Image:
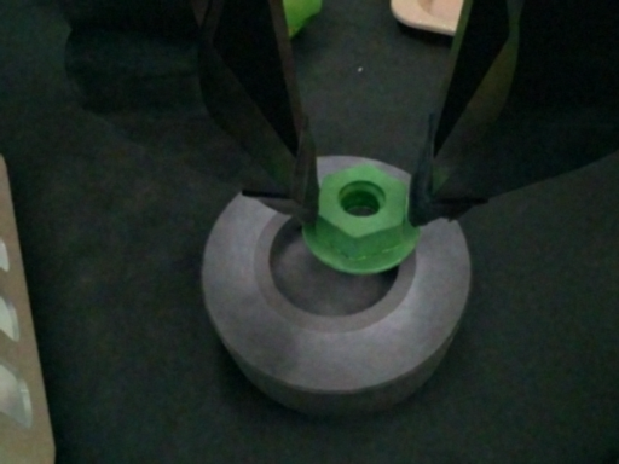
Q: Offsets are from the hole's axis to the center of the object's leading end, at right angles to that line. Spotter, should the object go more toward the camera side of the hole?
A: Yes
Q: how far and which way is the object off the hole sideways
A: 7.9 mm right
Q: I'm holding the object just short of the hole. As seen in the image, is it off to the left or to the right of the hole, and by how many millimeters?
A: To the right, 7.9 mm
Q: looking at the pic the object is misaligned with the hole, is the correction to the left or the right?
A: to the left
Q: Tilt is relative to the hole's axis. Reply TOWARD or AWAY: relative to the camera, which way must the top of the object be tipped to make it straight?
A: TOWARD
